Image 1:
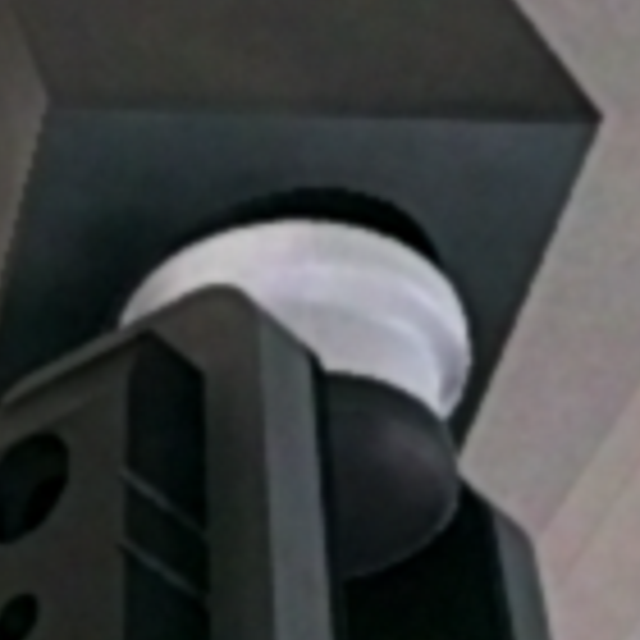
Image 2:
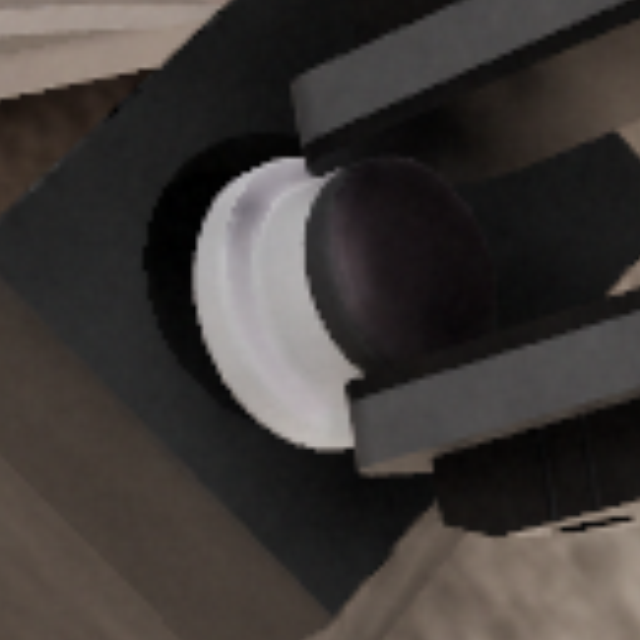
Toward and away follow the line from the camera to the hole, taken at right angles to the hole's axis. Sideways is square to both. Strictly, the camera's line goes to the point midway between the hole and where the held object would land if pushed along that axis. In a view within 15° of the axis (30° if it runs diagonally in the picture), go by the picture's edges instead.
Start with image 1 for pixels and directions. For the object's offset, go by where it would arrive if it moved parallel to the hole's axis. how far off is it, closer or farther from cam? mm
closer, 4.2 mm
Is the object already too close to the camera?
Yes
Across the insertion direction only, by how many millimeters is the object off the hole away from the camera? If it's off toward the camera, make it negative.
-4.2 mm
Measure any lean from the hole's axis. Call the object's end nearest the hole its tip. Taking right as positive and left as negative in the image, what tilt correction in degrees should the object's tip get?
-17°
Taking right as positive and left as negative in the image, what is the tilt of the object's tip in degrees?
17°
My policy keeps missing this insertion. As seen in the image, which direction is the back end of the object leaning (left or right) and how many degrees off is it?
Left, 17 degrees
